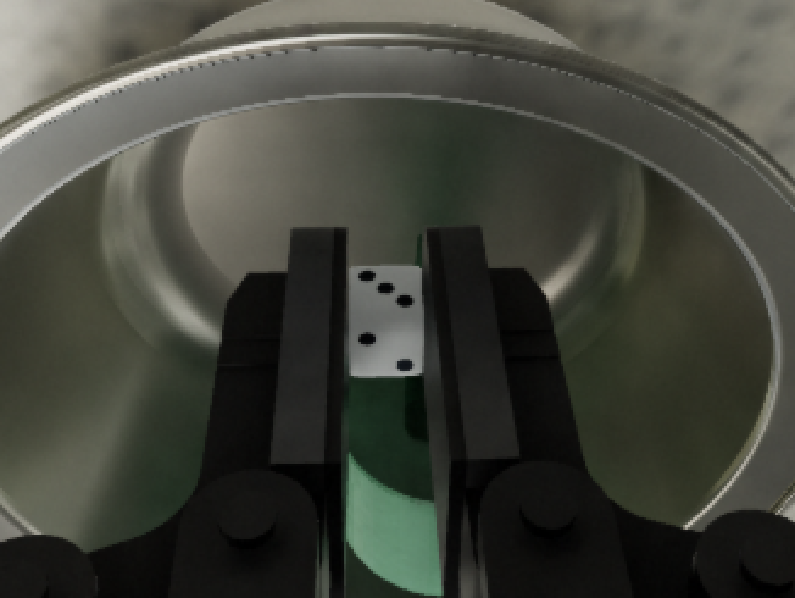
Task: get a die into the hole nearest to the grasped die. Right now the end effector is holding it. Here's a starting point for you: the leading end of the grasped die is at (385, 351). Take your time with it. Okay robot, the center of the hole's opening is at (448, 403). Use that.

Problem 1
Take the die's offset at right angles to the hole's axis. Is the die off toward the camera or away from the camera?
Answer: toward the camera
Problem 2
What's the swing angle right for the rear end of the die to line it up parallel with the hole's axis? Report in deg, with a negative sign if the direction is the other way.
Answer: 0
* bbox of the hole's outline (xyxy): [403, 368, 496, 441]
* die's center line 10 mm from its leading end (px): (385, 295)
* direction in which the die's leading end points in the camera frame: [-0.03, 0.83, 0.55]
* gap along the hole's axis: 14 mm
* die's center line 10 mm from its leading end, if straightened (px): (385, 299)
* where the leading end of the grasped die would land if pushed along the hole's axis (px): (385, 419)
